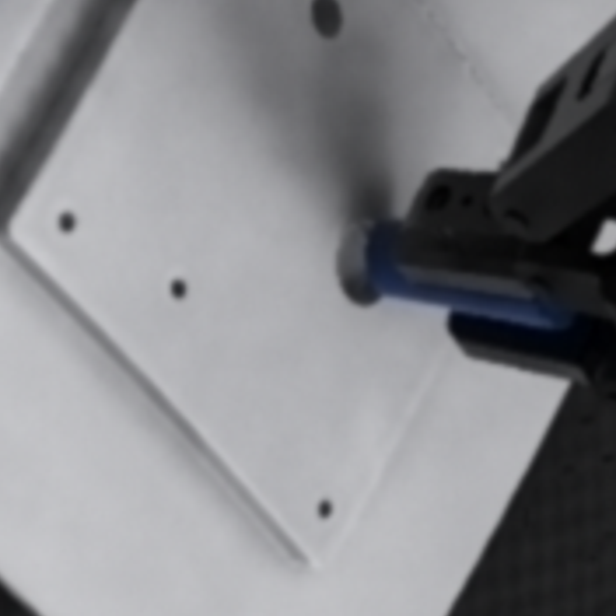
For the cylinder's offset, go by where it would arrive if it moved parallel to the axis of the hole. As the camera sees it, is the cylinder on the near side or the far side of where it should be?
the far side
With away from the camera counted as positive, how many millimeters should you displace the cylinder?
-3.5 mm
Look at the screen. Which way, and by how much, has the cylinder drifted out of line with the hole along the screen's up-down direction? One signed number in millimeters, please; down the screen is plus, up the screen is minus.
-1.9 mm
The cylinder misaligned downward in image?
No
